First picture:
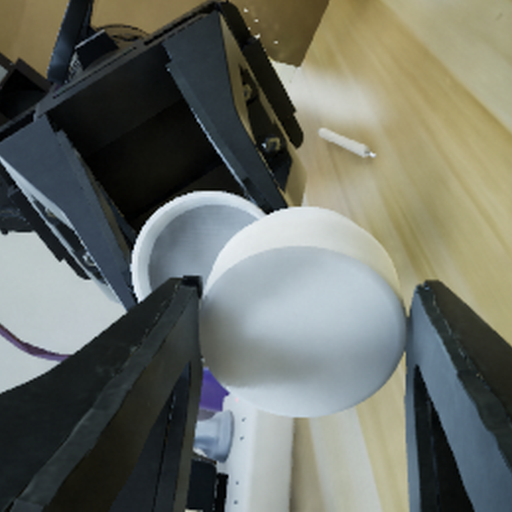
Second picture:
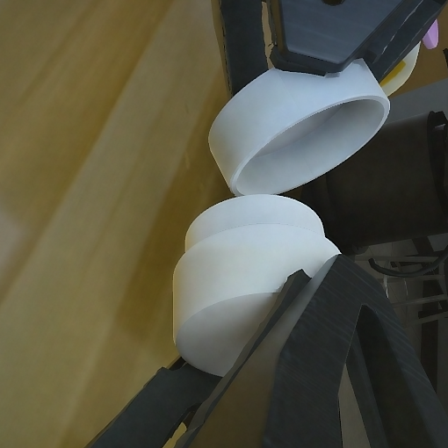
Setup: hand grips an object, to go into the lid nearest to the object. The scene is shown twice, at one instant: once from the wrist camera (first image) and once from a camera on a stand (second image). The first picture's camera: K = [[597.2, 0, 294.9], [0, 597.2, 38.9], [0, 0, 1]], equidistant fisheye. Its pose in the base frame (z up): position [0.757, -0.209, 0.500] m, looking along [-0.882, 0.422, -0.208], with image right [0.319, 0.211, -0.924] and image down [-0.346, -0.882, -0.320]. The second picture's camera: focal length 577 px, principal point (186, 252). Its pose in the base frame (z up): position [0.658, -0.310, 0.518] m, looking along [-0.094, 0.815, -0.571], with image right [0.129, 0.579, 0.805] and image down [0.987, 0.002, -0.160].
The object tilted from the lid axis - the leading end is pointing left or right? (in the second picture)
Right
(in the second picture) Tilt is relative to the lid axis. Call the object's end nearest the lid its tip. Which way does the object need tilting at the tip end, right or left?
Left
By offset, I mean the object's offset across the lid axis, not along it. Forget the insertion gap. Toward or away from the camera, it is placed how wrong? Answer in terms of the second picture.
Too far away from the camera
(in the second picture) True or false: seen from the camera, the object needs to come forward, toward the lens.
True
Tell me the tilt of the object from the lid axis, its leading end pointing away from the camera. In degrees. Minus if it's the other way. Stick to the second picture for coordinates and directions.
26.0
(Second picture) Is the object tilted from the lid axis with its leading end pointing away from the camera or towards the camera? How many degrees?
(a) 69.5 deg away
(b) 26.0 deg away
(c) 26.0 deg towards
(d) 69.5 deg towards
b
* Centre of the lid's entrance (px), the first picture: (208, 268)
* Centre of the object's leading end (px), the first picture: (305, 275)
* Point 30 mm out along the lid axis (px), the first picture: (178, 254)
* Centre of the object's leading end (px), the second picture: (253, 241)
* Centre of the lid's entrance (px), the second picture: (309, 152)
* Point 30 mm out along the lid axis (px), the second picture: (387, 290)
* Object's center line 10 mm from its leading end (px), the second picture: (258, 280)
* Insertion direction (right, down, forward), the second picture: [-0.40, -0.87, 0.29]
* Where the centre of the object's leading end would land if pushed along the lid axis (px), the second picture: (237, 208)
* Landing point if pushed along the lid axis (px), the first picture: (305, 277)
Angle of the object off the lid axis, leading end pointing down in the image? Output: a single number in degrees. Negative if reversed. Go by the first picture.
-29.2
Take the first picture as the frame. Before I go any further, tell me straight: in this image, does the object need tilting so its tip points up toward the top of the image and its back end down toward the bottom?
No
